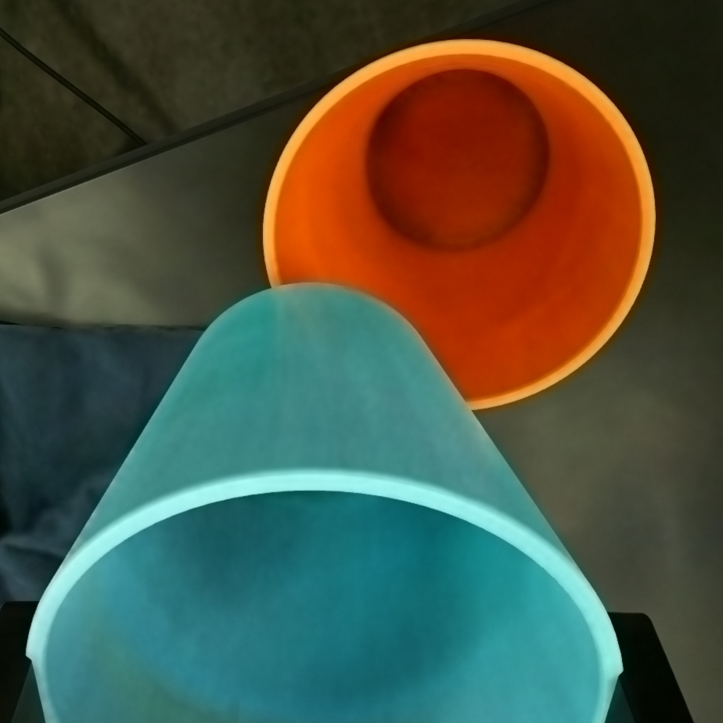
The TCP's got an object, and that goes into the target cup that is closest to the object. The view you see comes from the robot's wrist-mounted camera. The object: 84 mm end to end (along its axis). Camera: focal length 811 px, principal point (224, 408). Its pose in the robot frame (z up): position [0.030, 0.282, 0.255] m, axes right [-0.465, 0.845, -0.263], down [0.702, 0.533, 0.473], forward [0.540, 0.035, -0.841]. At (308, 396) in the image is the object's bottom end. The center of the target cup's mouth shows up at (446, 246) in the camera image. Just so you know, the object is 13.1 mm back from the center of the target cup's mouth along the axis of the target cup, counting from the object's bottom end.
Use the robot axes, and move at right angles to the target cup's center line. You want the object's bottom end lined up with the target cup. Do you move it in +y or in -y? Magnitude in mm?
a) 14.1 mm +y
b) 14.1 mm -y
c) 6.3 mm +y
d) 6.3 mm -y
c
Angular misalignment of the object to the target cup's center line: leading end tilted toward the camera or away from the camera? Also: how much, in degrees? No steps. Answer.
0 degrees
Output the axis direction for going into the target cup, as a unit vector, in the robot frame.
[0.00, 0.00, -1.00]
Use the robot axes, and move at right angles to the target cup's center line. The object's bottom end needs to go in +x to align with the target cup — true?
no
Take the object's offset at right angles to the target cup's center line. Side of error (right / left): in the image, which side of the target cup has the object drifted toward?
Left
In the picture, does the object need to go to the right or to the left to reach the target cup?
It needs to go to the right.
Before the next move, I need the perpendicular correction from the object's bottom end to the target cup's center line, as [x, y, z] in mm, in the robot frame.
[-40.6, 6.3, 0.0]
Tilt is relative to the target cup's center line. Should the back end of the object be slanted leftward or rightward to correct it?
It should be slanted leftward.
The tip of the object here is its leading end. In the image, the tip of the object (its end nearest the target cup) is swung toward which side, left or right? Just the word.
left
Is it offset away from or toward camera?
Away
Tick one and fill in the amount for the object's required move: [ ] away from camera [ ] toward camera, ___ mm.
Toward camera, 36.1 mm
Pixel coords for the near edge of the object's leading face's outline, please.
(336, 281)
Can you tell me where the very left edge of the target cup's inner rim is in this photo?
(275, 205)
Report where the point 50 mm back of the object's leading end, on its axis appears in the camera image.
(310, 545)
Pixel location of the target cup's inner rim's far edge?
(399, 396)
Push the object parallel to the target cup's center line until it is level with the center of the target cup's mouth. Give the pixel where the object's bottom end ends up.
(318, 371)
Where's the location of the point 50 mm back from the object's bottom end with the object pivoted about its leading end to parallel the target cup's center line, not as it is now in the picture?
(256, 531)
